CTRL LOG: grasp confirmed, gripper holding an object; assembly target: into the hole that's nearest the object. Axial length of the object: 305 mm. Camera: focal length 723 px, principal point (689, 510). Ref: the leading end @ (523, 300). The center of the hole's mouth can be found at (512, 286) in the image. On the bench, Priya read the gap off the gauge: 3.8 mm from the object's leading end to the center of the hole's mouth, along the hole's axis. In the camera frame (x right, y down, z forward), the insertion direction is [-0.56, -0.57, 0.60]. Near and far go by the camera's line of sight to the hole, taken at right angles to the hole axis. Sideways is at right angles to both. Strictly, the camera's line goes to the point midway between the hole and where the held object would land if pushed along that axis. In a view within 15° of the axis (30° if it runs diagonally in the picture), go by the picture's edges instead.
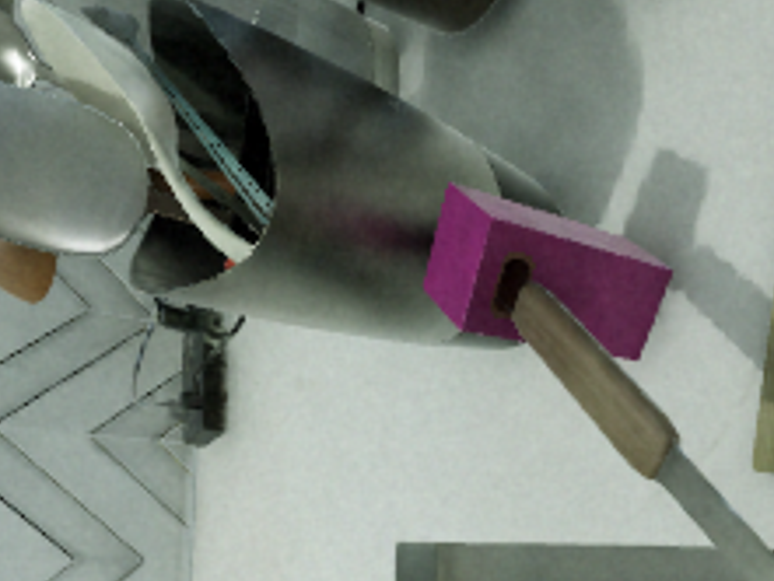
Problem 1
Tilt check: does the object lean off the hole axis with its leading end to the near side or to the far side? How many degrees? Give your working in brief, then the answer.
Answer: If it were straight, the object would be seen about 33° from end-on
It's seen about 37° from end-on
Its rear end leans 37 - 33 = 4° to the far side, so its leading end points to the near side
So: 4 deg to the near side
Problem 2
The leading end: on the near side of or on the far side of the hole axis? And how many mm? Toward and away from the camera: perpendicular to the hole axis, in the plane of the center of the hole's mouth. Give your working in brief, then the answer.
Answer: Leading end at (523, 300), hole at (512, 286)
Gap along the axis ≈ 3.8 mm
Pushed straight in, it lands at (519, 296)
Its miss has a component of 11.8 px to the far side
Scale that way ≈ 2.49 px/mm
Offset = 11.8 / 2.49 = 4.7 mm
So: 4.7 mm to the far side
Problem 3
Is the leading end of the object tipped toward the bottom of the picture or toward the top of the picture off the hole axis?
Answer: up
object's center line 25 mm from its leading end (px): (555, 335)
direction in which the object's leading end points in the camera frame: [-0.56, -0.64, 0.53]
